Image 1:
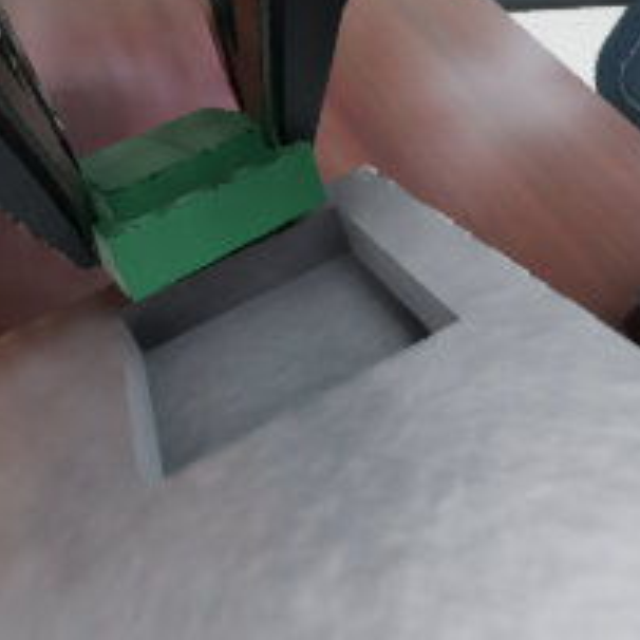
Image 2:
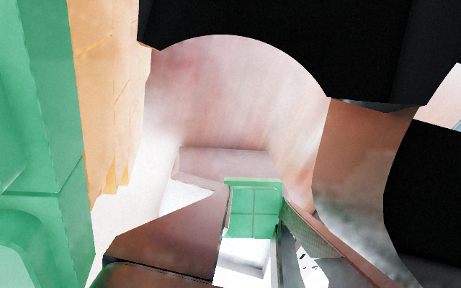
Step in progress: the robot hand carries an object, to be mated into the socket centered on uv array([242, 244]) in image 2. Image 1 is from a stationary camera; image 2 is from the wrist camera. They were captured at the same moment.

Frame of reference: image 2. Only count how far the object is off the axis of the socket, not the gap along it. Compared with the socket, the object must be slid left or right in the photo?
Left
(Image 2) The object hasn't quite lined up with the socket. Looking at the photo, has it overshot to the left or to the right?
It has overshot to the right.
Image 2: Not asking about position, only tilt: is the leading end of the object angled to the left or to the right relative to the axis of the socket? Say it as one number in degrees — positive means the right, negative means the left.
-4
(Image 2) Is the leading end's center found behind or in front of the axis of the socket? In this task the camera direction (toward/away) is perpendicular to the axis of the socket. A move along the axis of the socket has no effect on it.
In front
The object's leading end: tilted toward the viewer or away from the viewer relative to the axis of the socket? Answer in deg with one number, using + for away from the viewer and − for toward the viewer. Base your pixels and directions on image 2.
1
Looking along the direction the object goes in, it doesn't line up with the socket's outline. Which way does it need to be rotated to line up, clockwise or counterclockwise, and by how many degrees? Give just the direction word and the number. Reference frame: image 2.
clockwise 13
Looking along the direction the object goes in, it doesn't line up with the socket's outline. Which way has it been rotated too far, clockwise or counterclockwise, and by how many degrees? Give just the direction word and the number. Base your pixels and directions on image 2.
counterclockwise 13
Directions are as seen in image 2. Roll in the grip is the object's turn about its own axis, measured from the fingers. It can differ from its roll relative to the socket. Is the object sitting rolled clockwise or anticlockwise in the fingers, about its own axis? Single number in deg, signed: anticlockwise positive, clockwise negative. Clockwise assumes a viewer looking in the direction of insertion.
12
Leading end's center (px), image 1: (196, 222)
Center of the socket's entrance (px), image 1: (261, 314)
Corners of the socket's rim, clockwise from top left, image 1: (117, 310), (335, 205), (461, 319), (139, 490)
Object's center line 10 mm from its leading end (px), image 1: (174, 166)
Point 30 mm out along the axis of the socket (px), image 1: (162, 93)
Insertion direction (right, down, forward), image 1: [0.32, 0.86, 0.40]
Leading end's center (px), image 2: (250, 204)
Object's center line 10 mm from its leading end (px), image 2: (252, 210)
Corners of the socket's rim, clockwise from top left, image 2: (221, 209), (279, 225), (263, 279), (206, 263)
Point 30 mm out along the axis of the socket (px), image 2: (242, 279)
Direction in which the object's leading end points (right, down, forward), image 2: [-0.01, -0.06, 1.00]
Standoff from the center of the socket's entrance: 3.5 mm
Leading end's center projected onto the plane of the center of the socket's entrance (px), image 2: (250, 202)
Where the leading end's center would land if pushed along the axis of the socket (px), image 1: (205, 240)
